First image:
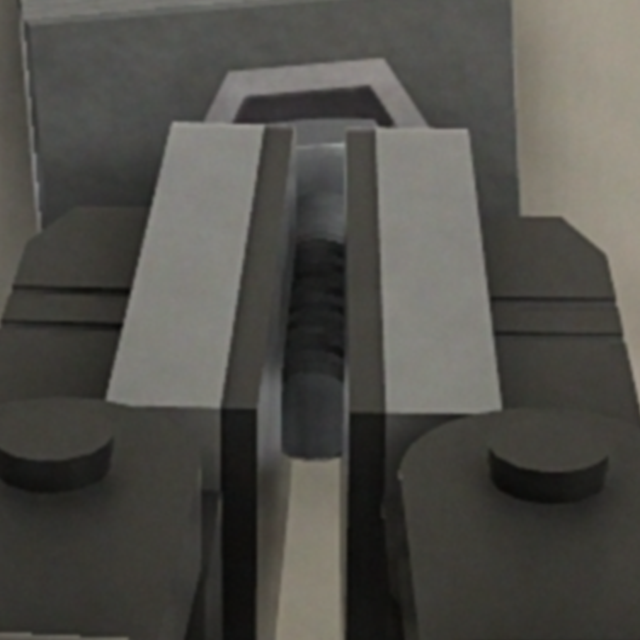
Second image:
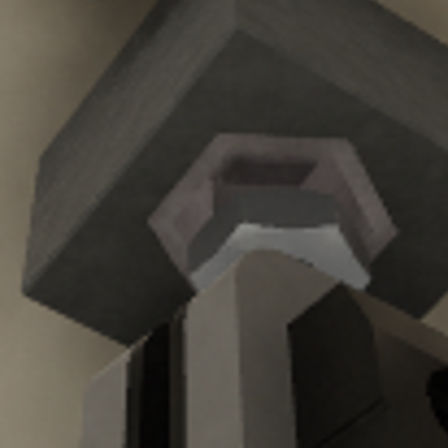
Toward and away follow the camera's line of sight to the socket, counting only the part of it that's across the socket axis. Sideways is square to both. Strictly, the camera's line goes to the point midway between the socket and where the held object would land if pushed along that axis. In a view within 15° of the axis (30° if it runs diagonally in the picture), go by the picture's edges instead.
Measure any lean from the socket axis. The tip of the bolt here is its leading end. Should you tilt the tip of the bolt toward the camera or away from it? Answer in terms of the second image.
away
